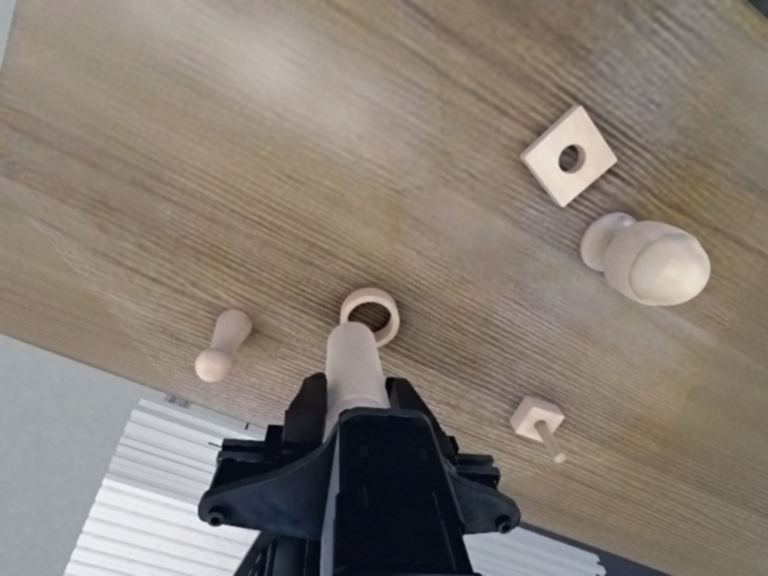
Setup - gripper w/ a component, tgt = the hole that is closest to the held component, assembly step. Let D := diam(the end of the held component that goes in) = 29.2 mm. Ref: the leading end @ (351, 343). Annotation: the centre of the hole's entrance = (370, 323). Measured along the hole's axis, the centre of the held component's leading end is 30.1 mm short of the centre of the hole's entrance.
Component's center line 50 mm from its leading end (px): (354, 382)
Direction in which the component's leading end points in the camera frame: [-0.10, -0.26, 0.96]
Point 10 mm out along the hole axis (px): (370, 330)
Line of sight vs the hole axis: 28°
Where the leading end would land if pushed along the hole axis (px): (351, 321)
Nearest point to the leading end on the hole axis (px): (372, 345)
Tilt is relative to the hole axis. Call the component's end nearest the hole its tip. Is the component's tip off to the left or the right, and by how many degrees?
The left, 2°
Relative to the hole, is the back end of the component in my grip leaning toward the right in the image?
Yes
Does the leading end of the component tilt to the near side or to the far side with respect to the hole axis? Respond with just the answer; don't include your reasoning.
Far side
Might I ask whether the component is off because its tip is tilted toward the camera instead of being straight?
No
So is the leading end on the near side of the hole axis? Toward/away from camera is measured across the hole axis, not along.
Yes
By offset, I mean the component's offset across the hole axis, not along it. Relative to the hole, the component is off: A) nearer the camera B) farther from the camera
A
